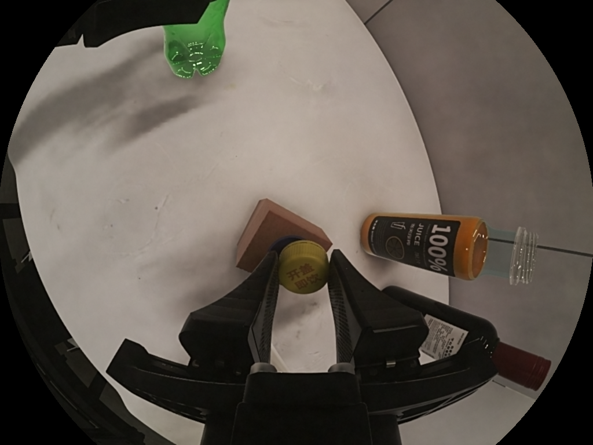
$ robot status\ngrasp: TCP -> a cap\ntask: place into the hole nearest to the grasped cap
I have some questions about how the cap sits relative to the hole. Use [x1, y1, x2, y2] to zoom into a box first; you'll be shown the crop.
[250, 190, 360, 300]
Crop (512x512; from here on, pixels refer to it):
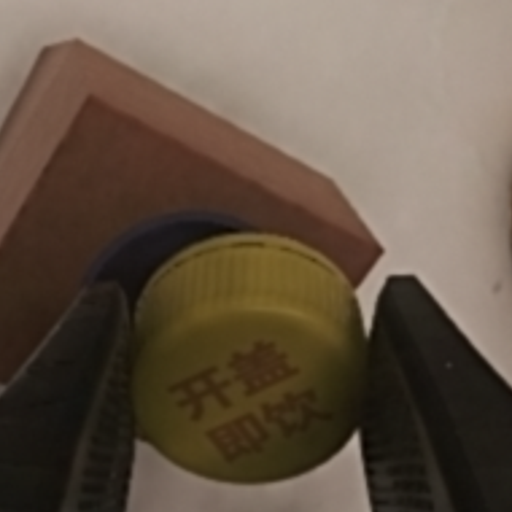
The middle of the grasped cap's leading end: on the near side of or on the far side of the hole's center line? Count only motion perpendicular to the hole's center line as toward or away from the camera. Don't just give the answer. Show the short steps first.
Leading end at (248, 331), hole at (186, 309)
Gap along the axis ≈ 21.8 mm
Pushed straight in, it lands at (216, 254)
Its miss has a component of 41.8 px to the near side
Scale that way ≈ 5.4 px/mm
Offset = 41.8 / 5.4 = 7.7 mm
=> near side
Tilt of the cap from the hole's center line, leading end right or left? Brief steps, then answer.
Leading end at (248, 331)
10 mm back along its center line: (249, 376)
If it were straight, that would be at (266, 373)
The difference has a component of 16.9 px left
At about 7.93 px/mm, that's 16.9 / 7.93 = 2.1 mm
Its tail end leans asin(2.1 / 10) = 12° that way, so its leading end points right
=> right
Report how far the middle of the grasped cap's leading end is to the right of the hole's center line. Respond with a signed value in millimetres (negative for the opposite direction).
7.5
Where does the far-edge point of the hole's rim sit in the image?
(214, 382)
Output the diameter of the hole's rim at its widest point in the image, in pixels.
199
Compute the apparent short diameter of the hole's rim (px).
165
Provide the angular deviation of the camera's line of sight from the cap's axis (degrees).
35
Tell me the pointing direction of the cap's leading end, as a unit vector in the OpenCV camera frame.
[0.02, -0.41, 0.91]
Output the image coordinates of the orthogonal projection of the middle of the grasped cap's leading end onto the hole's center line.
(212, 391)
